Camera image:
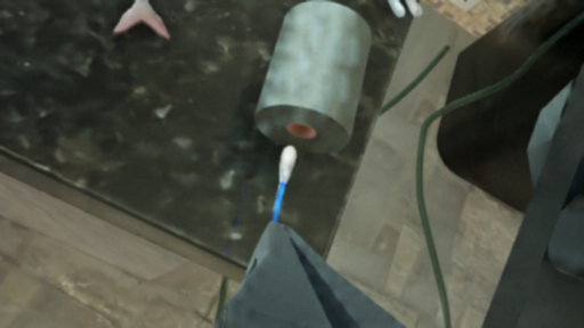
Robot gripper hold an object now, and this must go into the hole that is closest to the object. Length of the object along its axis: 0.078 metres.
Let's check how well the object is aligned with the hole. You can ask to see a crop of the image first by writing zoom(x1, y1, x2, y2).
zoom(220, 110, 340, 230)
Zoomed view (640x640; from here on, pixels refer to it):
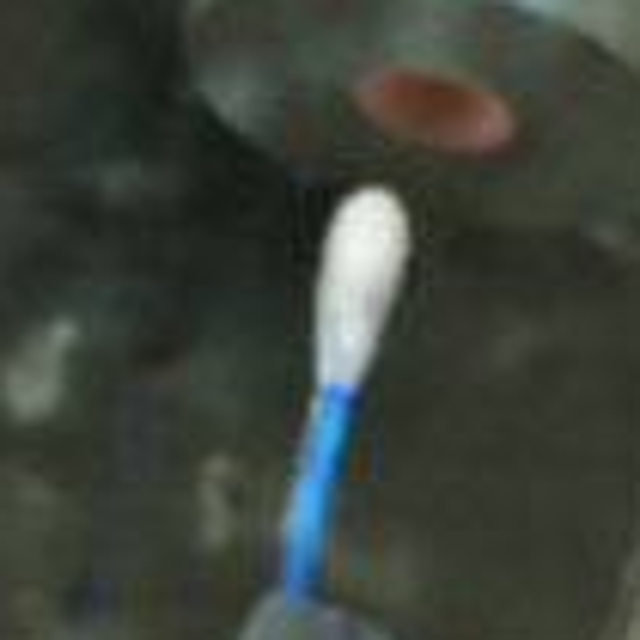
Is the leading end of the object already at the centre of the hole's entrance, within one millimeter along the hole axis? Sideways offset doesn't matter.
No
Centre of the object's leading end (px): (377, 196)
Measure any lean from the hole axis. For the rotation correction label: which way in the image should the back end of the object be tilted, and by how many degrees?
Left, 2°
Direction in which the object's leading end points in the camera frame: [0.18, -0.84, 0.50]
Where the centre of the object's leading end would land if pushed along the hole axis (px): (396, 126)
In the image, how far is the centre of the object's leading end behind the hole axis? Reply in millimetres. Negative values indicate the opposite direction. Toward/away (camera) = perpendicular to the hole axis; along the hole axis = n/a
4
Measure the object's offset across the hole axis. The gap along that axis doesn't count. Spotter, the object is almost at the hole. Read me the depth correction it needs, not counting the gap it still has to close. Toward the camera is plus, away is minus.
+4 mm
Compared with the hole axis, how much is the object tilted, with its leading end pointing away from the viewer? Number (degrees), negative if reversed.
9
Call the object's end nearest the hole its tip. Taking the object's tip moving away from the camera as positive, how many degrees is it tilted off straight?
9°
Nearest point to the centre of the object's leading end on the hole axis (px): (415, 181)
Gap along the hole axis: 6 mm
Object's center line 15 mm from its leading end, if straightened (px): (328, 383)
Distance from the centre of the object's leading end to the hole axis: 5 mm
